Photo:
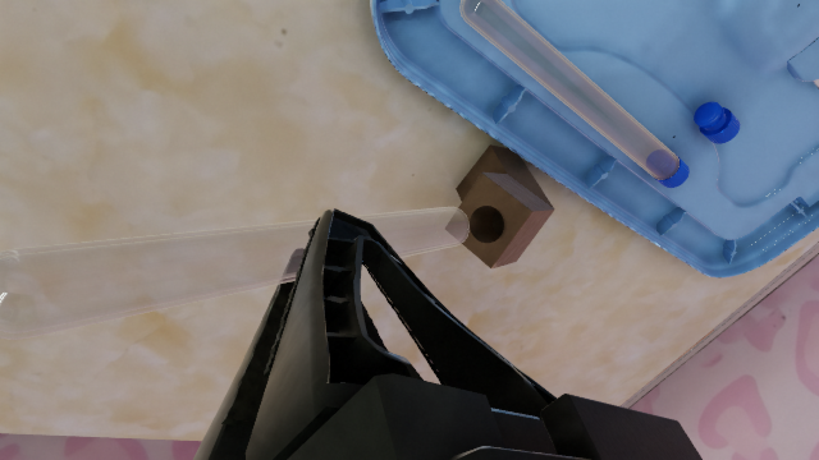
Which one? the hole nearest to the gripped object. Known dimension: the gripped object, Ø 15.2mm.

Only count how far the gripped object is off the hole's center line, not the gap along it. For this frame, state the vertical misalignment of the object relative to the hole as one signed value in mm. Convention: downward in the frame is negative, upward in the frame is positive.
+0.8 mm
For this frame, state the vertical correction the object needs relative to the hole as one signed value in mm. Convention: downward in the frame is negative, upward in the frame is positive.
-0.8 mm
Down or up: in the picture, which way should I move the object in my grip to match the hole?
down
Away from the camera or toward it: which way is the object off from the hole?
away
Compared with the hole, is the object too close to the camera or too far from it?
Too far
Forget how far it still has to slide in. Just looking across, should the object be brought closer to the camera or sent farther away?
closer
